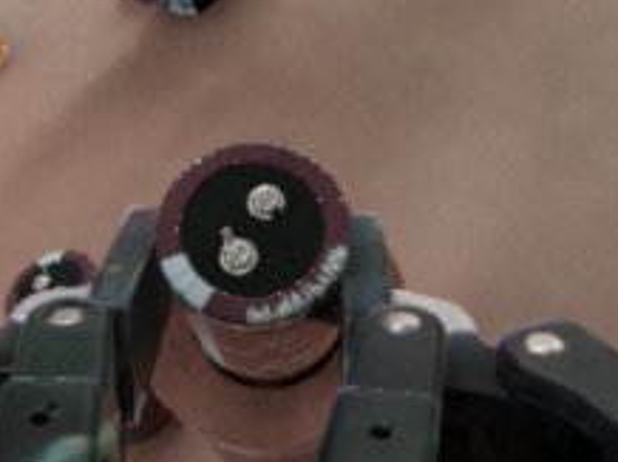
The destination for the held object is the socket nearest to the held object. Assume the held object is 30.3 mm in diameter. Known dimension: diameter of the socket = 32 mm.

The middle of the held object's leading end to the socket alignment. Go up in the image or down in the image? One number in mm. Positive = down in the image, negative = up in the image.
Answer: 0.1
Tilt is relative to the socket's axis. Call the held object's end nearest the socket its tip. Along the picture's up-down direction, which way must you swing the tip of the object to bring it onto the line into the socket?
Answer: Upward
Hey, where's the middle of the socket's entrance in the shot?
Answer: [268, 312]
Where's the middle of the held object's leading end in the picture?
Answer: [267, 306]
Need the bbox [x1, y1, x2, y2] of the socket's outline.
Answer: [190, 238, 347, 389]
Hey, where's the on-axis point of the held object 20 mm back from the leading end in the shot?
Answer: [261, 277]
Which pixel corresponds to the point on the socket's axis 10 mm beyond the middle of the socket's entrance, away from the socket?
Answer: [266, 302]
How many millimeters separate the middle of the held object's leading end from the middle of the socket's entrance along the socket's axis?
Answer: Hard to tell from nearly end-on: probably 0 to 10 mm. A side view would help.
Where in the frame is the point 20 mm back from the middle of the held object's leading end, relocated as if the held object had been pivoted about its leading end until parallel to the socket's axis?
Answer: [262, 283]
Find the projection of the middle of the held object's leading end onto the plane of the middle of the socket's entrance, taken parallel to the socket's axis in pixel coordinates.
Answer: [268, 311]
